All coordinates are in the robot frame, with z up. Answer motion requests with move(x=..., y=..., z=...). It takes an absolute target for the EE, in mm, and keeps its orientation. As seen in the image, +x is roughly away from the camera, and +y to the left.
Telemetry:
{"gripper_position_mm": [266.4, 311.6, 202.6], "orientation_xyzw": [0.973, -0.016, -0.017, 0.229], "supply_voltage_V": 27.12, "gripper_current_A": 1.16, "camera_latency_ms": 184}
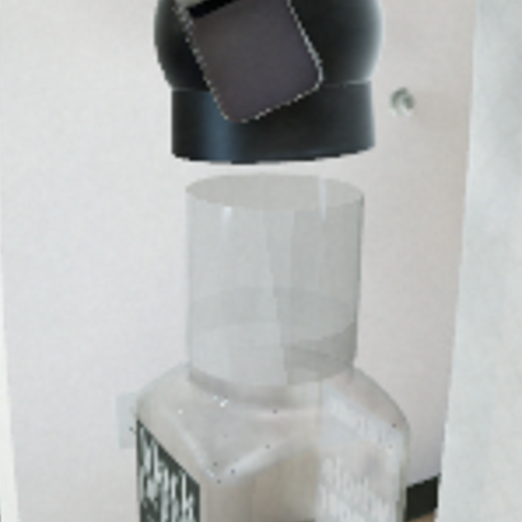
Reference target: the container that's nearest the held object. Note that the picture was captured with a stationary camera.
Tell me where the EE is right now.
[266.4, 311.6, 202.6]
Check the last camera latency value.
184 ms
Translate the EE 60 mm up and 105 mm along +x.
move(x=371.4, y=311.6, z=262.6)
